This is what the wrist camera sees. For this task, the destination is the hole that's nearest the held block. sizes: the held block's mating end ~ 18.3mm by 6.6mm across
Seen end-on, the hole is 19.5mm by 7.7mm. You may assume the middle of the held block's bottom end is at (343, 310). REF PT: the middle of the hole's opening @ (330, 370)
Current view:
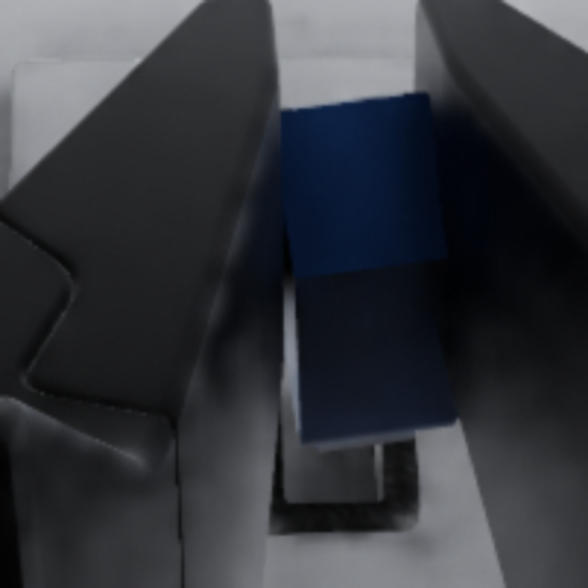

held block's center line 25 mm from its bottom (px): (361, 191)
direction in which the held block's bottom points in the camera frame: [0.02, 0.43, 0.90]
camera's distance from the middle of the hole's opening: 14.4 cm
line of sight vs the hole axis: 7°
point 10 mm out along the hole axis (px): (336, 354)
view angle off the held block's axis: 15°
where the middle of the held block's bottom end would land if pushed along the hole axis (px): (331, 342)
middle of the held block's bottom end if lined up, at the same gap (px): (342, 342)

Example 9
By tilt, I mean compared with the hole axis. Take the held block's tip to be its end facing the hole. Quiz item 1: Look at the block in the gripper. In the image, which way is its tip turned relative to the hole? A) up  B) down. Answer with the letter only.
B

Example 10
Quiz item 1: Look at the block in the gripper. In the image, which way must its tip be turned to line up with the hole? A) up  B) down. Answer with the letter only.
A

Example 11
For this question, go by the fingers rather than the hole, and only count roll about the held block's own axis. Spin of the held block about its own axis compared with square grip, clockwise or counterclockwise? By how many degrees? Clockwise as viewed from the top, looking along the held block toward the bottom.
counterclockwise, 6°

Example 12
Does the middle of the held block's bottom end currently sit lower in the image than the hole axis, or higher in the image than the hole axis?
higher

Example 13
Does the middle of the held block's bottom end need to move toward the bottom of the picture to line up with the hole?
yes

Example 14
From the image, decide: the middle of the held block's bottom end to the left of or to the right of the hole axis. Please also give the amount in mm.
0 mm

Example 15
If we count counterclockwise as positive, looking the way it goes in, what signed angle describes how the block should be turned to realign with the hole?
-7°

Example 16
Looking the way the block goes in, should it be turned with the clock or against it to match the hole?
With it

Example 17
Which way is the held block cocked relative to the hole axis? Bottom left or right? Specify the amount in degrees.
right, 1°
